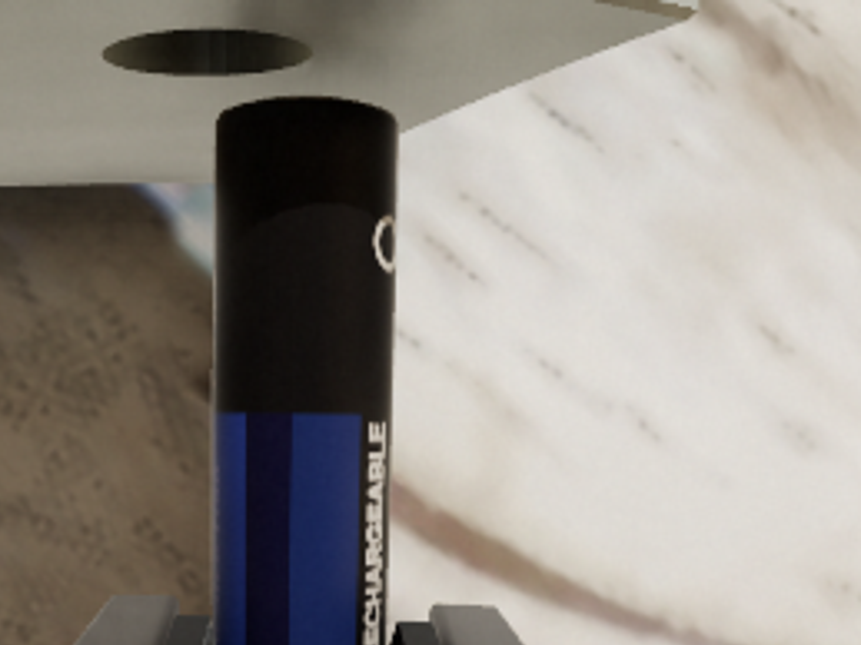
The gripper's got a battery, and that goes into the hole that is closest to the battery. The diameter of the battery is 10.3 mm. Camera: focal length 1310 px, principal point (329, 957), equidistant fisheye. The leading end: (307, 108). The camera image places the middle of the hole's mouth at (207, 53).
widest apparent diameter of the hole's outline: 210 px
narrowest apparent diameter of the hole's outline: 47 px
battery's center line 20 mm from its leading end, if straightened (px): (303, 444)
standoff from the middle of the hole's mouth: 2.7 mm
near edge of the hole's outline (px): (203, 28)
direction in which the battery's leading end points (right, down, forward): [0.02, -0.91, -0.42]
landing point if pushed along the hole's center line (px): (308, 64)

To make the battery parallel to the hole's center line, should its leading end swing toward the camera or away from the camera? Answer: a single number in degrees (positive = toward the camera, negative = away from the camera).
0.7

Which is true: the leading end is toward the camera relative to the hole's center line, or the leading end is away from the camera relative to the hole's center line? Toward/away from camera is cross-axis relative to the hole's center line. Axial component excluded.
away
